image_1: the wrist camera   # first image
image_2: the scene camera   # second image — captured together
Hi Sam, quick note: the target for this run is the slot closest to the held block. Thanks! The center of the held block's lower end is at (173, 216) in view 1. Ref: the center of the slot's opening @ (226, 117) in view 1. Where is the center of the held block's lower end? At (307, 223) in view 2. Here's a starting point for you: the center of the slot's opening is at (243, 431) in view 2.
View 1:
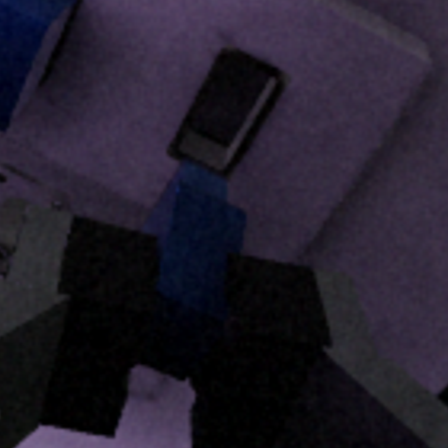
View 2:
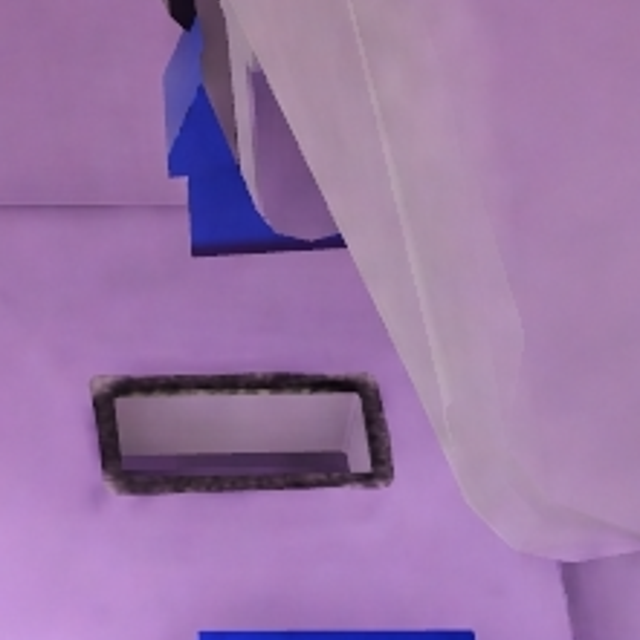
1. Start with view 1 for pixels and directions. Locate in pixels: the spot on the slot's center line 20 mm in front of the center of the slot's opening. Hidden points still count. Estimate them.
(209, 181)

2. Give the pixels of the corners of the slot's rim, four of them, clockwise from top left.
(229, 55), (279, 80), (222, 174), (176, 151)

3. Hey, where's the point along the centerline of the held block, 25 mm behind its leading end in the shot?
(171, 334)

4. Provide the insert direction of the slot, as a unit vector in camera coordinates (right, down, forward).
[0.19, -0.44, 0.88]

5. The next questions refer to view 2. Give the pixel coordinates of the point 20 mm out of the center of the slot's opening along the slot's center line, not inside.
(272, 275)

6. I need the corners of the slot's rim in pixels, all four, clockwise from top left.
(112, 390), (361, 386), (375, 472), (122, 478)

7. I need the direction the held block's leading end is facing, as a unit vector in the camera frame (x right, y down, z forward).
[0.01, 0.69, 0.72]

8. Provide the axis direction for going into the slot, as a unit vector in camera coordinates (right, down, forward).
[-0.14, 0.62, 0.78]

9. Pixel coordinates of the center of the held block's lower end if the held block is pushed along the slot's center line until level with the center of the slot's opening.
(260, 464)

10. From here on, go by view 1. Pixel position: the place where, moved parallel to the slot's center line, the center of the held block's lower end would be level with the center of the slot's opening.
(205, 113)

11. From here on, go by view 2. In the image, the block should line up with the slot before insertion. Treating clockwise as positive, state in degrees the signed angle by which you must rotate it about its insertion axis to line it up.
-3°

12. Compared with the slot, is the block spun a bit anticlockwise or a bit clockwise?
clockwise

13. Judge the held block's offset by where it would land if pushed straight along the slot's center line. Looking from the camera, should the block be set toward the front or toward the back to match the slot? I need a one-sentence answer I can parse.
It should be set toward the back.

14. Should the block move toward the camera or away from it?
away

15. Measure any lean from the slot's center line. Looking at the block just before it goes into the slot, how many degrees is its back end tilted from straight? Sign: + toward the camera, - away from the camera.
-5°

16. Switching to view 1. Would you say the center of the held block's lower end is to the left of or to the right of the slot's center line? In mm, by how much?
Left, 3.5 mm

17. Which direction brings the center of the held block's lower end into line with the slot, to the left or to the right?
Right
